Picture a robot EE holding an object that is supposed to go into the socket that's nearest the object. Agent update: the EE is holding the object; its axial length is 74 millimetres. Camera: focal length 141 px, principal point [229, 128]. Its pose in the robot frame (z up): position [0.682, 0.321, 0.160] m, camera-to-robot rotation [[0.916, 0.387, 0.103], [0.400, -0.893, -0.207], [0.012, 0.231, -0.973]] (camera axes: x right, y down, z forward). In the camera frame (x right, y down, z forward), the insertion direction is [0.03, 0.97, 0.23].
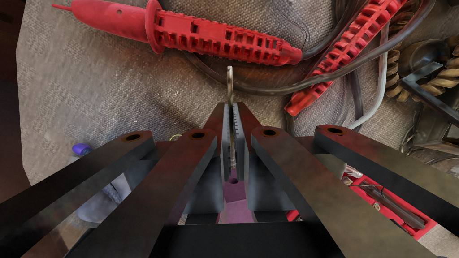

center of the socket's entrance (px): [233, 180]
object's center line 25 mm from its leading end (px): [231, 134]
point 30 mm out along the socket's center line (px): [232, 149]
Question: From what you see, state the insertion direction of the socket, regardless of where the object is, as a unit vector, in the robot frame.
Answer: [0.43, -0.90, 0.00]
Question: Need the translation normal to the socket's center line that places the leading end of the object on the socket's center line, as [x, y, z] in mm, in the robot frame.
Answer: [0.7, 0.4, -8.2]
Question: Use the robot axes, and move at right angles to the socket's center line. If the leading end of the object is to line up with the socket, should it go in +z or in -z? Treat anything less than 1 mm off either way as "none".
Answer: -z
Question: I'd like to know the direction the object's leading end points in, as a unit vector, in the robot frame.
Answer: [0.43, -0.90, -0.03]
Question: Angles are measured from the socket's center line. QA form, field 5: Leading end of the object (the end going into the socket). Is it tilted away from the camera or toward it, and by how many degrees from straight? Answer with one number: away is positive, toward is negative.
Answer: 2°
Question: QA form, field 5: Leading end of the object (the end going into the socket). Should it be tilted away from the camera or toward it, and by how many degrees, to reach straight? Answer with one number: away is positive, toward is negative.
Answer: -2°
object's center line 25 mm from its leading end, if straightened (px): [231, 134]
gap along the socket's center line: 20 mm
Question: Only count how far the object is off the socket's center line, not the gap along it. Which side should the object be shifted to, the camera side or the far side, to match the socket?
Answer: The far side, 8 mm.
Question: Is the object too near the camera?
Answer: Yes
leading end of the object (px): [232, 164]
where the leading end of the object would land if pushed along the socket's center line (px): [232, 186]
